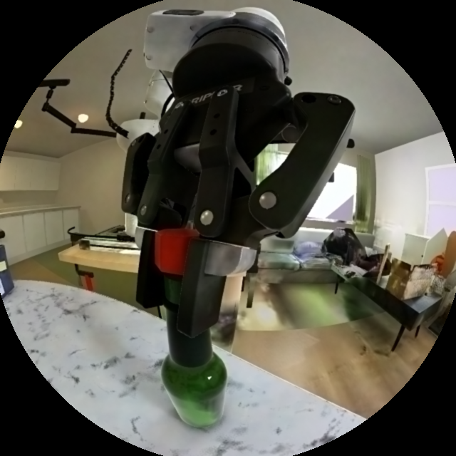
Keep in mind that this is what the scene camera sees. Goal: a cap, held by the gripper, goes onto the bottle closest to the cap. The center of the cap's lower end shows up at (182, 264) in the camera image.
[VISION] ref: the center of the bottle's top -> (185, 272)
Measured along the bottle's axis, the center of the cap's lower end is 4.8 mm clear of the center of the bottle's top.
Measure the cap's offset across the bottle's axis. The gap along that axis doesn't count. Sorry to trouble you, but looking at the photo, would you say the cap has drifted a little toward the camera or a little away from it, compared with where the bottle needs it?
toward
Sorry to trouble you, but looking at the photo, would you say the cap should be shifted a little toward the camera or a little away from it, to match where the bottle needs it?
away
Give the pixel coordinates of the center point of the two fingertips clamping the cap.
(174, 314)
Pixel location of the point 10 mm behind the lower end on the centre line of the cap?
(182, 242)
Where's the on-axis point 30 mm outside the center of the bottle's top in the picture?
(185, 206)
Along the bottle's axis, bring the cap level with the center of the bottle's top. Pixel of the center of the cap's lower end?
(182, 273)
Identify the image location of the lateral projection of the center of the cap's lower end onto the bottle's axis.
(185, 262)
